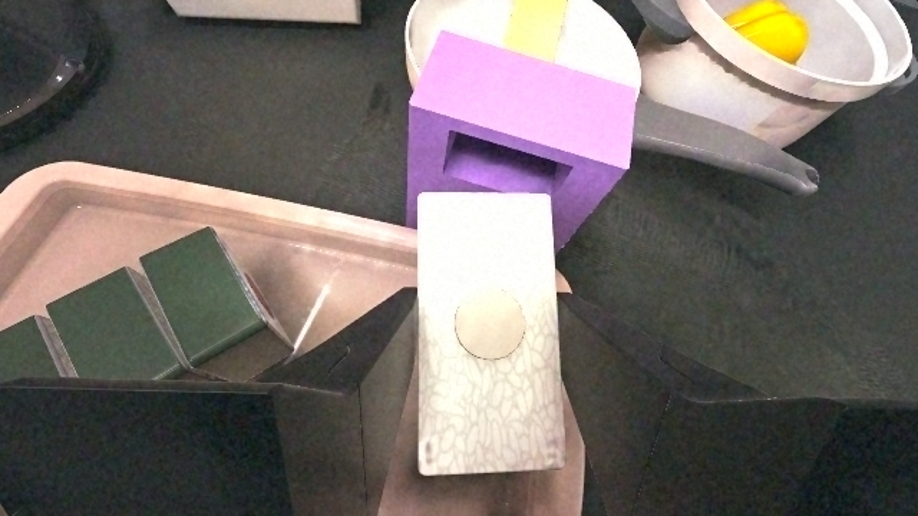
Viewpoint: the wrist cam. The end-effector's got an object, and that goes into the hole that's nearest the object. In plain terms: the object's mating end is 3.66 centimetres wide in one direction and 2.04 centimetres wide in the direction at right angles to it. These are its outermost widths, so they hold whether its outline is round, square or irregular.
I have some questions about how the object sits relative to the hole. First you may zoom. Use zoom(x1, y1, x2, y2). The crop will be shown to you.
zoom(220, 36, 700, 516)
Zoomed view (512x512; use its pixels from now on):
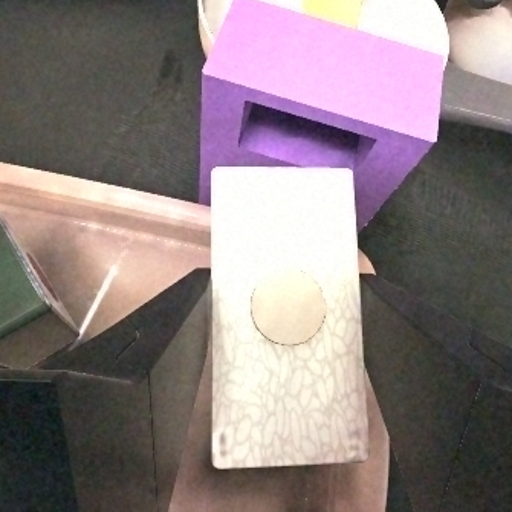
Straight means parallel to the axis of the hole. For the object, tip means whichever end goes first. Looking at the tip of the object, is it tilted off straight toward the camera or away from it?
Toward
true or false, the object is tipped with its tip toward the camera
true
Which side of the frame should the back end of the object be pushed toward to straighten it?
Left
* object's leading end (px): (277, 179)
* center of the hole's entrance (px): (302, 143)
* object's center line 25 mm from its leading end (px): (280, 268)
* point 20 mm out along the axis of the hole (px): (287, 200)
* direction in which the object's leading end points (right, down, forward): [-0.02, -0.98, 0.20]
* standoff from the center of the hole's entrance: 14 mm
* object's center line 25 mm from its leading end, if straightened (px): (255, 259)
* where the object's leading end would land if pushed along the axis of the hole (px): (289, 140)
